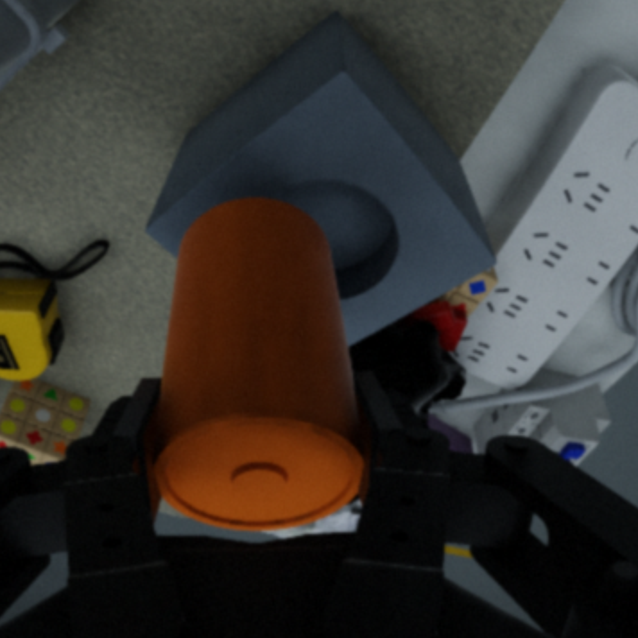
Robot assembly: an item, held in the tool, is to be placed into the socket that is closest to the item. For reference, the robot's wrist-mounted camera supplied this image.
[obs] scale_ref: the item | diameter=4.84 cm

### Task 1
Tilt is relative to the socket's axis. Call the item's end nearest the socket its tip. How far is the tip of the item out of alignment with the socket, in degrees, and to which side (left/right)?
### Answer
6 degrees, left
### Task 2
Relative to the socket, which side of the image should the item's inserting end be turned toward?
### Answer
Right
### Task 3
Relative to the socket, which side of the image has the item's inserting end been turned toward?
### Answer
Left
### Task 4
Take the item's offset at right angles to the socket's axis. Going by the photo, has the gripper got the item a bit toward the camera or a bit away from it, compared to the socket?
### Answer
A bit toward the camera, 6.8 mm.
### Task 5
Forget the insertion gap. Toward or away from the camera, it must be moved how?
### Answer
Away from the camera
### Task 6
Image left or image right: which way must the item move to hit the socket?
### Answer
Image right
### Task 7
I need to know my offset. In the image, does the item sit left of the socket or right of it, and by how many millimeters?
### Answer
Left of it, 22.6 mm
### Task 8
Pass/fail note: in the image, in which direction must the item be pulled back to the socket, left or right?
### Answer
Right
